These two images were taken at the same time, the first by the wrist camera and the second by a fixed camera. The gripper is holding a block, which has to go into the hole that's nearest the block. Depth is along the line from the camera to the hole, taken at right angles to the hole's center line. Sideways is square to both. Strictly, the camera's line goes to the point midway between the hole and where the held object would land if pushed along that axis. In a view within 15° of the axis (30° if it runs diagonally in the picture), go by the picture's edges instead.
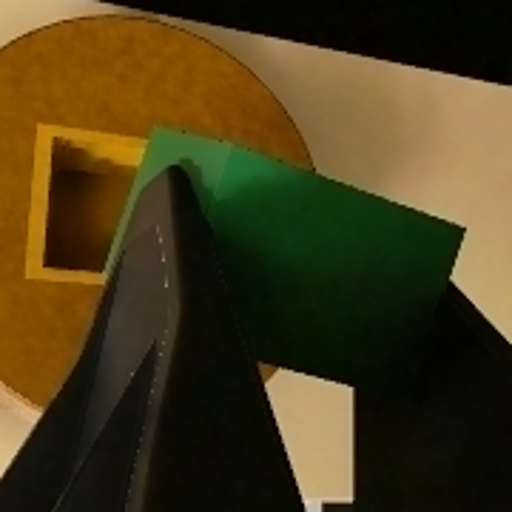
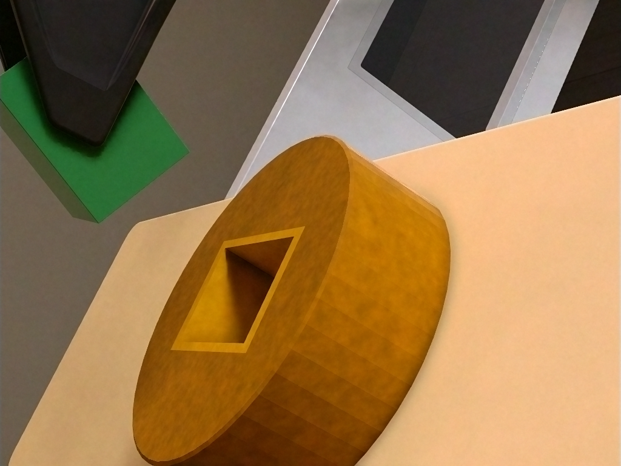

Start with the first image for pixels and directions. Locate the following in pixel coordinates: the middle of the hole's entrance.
[140, 211]
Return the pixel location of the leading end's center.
[228, 230]
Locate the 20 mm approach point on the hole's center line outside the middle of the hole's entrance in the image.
[173, 188]
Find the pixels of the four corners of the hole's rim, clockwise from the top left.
[52, 136], [227, 161], [226, 283], [42, 267]
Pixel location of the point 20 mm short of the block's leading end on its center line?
[273, 253]
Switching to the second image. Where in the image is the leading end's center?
[128, 186]
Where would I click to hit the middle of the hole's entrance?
[233, 291]
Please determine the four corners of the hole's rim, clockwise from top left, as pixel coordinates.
[225, 248], [294, 236], [243, 343], [179, 341]
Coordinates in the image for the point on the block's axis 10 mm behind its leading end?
[102, 152]
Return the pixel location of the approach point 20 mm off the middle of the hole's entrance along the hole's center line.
[164, 251]
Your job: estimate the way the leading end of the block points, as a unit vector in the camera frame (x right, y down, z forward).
[0.57, 0.78, 0.26]
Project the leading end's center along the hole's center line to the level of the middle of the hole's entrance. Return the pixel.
[242, 255]
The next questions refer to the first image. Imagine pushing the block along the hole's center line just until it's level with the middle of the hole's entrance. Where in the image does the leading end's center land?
[163, 262]
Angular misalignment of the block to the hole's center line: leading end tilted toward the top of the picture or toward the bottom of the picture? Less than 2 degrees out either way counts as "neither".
Up
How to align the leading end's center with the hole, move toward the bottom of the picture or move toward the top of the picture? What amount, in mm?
12 mm up
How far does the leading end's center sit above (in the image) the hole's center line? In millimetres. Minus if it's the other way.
-12
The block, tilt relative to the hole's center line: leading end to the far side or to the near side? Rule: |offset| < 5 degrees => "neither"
Far side
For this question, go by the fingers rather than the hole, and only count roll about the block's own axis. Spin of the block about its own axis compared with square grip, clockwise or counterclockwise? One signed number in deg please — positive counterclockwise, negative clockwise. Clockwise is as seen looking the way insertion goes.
-1
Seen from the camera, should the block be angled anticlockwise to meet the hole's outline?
Yes
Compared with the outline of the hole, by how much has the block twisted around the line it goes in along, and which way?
Clockwise, 11°.
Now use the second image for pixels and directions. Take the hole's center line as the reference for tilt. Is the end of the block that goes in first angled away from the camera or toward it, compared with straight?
toward
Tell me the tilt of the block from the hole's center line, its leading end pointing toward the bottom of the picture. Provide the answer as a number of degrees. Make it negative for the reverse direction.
21
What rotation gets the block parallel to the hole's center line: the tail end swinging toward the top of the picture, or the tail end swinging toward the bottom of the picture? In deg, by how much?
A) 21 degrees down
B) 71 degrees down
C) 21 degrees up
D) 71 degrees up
A
